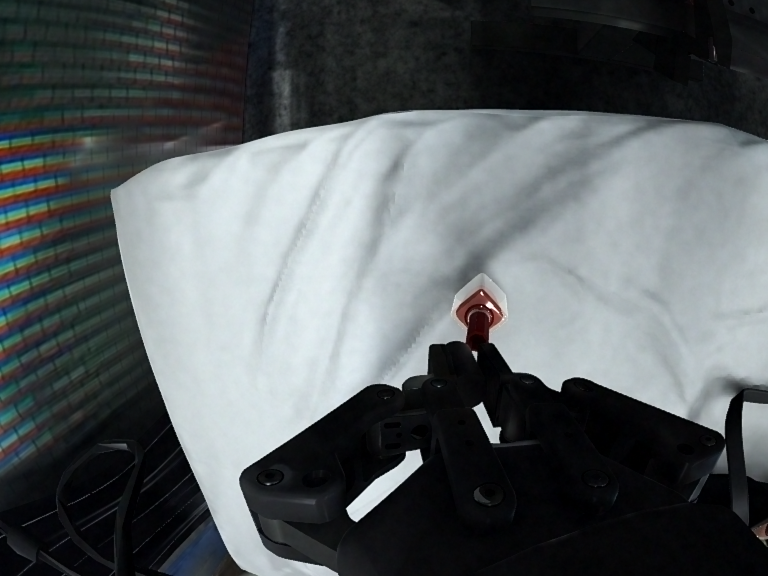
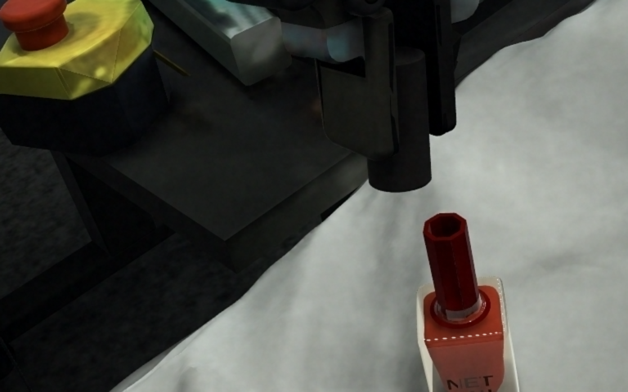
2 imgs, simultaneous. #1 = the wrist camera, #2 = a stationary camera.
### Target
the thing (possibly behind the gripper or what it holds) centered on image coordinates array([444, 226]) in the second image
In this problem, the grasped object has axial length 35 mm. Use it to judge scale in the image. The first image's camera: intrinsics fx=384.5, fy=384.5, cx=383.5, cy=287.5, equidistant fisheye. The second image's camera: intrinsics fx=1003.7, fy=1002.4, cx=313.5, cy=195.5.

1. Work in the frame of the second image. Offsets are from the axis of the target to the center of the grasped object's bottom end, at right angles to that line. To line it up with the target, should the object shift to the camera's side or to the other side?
the other side

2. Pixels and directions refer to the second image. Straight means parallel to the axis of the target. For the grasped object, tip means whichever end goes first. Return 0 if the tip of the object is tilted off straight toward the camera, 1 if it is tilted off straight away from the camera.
0

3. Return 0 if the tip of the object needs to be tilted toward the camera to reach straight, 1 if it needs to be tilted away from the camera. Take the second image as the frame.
1

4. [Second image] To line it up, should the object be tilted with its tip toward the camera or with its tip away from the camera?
Tilt it 13.4° with its tip away from the camera.

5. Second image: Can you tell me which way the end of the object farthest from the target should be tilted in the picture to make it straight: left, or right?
Left

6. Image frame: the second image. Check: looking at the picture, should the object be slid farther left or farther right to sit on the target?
Farther right
